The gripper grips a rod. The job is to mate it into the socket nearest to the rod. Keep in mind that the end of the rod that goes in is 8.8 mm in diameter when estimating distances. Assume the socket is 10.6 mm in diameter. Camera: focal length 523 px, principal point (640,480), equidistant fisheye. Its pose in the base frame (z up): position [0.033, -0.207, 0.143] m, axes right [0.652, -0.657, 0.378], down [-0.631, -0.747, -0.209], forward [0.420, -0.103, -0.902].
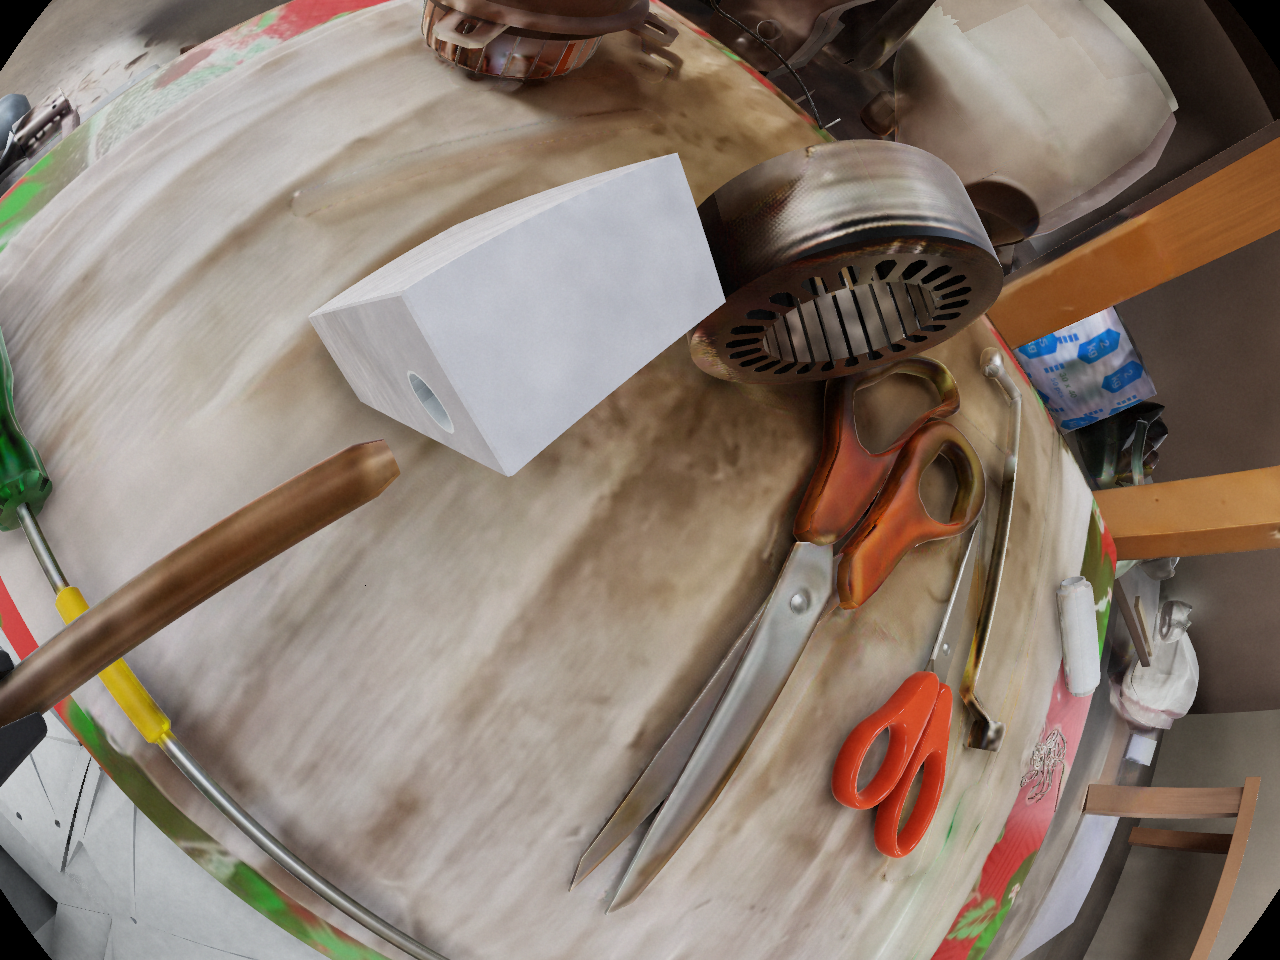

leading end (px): (391,456)
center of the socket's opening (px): (430,402)
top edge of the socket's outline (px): (409,374)
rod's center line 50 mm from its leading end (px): (130,614)
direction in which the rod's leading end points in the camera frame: [0.74, -0.47, 0.49]
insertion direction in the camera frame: [0.65, -0.63, 0.42]
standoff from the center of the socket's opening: 9 mm
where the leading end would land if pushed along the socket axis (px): (437,419)
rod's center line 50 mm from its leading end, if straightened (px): (170,667)

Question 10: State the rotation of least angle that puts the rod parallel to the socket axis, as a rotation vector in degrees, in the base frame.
[0, -4, 11]

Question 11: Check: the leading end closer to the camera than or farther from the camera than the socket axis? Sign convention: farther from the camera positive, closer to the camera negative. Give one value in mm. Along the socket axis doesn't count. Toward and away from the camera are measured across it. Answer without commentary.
+3

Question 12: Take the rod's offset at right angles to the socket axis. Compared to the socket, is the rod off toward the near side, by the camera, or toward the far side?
Toward the far side, 3 mm.

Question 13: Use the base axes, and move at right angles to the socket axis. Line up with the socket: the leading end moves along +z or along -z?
+z

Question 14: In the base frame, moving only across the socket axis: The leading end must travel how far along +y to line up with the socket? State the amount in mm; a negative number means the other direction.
+2

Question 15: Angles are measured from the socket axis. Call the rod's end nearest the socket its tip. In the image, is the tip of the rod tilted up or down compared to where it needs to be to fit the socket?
down

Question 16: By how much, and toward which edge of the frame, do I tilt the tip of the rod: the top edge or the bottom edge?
11° toward the top edge

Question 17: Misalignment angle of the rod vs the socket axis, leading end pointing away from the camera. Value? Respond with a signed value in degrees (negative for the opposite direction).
+1

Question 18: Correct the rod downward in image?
No

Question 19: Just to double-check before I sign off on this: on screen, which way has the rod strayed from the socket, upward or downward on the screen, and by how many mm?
Downward, 3 mm

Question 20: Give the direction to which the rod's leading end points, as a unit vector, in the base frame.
[0.98, -0.19, -0.06]

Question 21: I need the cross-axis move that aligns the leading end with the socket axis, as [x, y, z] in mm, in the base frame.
[0.0, 1.9, 3.8]
